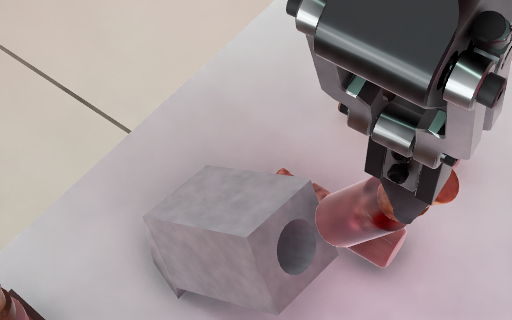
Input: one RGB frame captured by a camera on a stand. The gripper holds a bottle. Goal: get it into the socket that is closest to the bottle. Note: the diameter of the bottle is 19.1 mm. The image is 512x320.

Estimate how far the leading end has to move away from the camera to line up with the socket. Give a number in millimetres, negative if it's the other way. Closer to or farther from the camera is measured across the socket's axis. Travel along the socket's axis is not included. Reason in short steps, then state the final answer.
Leading end at [337, 221], socket at [296, 246]
Gap along the axis ≈ 16.0 mm
Pushed straight in, it lands at [302, 215]
Its miss has a component of 0.2 px away from the camera
Scale that way ≈ 1.91 px/mm
Offset = 0.2 / 1.91 = 0.1 mm
=> -0.1

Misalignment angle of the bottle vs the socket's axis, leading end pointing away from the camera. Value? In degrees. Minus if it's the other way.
21

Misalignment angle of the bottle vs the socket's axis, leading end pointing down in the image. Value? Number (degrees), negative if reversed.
16
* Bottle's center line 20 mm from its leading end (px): [368, 208]
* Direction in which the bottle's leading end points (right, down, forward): [-0.43, 0.26, 0.87]
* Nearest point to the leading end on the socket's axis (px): [330, 253]
